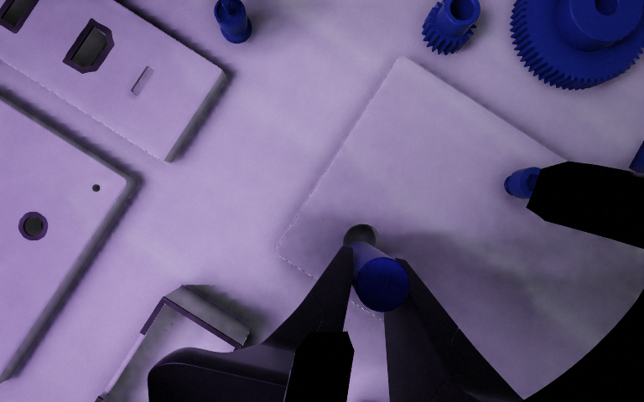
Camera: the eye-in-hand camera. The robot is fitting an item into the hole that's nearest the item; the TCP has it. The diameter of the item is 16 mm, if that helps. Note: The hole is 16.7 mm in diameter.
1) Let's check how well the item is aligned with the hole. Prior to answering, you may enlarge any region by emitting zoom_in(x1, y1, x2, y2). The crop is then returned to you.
zoom_in(300, 190, 420, 310)
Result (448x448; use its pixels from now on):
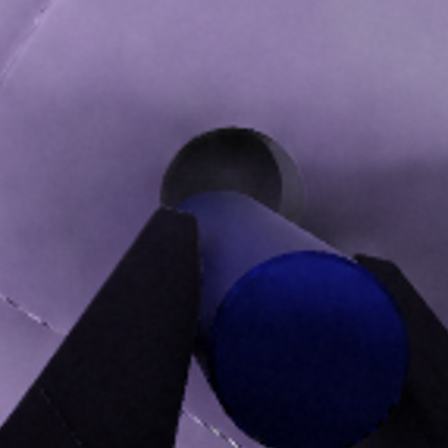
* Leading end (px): [218, 258]
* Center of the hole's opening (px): [232, 199]
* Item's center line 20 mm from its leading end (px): [247, 288]
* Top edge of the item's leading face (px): [218, 189]
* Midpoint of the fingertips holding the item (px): [244, 270]
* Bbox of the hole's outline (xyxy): [162, 128, 303, 270]
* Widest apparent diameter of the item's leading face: 138 px
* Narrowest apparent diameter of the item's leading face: 136 px
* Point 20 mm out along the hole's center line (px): [262, 219]
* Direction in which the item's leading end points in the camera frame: [-0.04, 0.02, 1.00]
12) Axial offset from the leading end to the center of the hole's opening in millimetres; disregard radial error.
Can't tell exactly when looking along the axis: about 0 to 11 mm. A look from the side would settle it.
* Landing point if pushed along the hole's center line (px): [216, 256]
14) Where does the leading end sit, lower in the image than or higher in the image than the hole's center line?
Lower
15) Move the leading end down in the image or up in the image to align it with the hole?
Up
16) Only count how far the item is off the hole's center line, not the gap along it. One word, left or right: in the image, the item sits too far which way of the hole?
left
